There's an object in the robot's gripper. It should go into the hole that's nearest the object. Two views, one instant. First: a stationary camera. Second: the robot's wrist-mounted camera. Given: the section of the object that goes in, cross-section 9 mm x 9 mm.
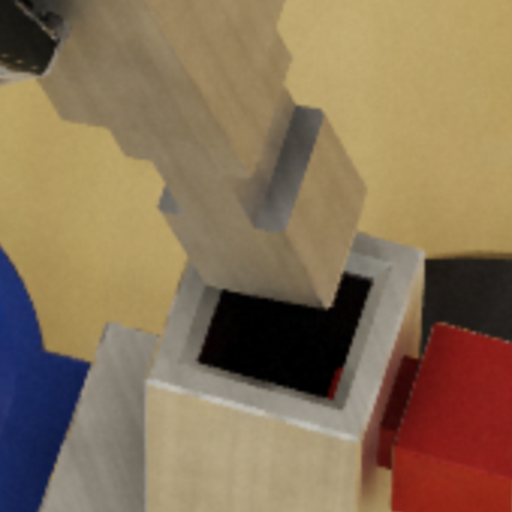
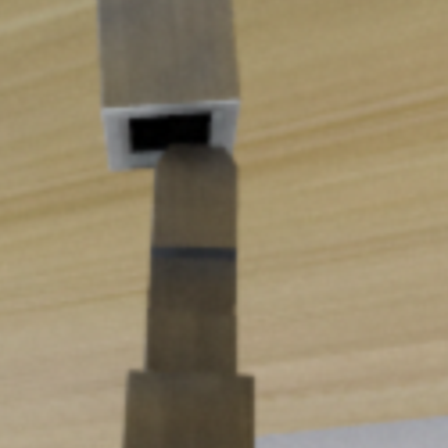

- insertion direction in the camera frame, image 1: [-0.06, 0.50, 0.87]
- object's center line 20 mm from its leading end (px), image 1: (220, 125)
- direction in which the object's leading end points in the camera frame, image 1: [0.21, 0.47, 0.86]

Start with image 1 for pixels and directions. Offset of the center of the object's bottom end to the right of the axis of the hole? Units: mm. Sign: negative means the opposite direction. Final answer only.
0.9

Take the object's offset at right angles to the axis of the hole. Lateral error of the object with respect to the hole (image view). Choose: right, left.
Right
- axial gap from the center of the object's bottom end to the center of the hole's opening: 2.9 mm

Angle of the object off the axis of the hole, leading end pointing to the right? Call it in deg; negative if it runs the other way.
16

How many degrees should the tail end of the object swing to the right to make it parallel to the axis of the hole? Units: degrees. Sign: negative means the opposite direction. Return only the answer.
16

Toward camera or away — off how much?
2.5 mm away from the camera.
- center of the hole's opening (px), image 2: (170, 139)
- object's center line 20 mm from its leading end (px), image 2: (191, 311)

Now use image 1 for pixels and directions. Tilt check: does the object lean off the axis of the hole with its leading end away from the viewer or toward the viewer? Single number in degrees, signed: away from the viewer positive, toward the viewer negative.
1
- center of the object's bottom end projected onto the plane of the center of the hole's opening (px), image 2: (193, 138)
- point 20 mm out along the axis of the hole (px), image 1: (289, 173)
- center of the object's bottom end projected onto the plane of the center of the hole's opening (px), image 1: (300, 280)
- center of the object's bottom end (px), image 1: (301, 260)
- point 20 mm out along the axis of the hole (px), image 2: (180, 306)
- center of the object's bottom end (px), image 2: (195, 162)
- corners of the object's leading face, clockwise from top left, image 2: (164, 139), (229, 140), (225, 183), (163, 182)
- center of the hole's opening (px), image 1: (285, 314)

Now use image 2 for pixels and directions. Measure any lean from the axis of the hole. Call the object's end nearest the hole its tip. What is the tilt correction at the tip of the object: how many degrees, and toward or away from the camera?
15° toward the camera

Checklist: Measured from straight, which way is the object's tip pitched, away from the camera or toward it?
The tip is pitched 15° away from the camera.
